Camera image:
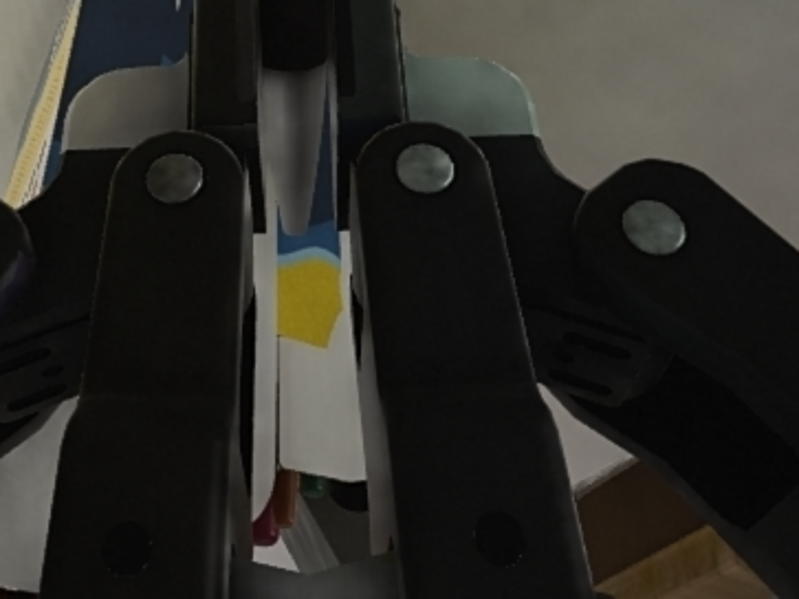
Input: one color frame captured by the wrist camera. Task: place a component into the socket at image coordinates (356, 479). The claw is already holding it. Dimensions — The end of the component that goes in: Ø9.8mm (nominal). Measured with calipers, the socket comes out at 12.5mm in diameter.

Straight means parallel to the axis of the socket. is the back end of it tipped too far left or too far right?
left

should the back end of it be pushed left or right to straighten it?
right

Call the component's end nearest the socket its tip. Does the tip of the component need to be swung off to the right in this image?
No.

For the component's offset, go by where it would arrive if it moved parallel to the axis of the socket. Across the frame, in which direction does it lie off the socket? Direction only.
left

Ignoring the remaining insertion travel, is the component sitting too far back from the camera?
No.

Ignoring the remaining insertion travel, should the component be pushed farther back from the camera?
Yes.

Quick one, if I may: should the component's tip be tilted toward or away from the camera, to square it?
Away

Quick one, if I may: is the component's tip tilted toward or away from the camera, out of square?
Toward
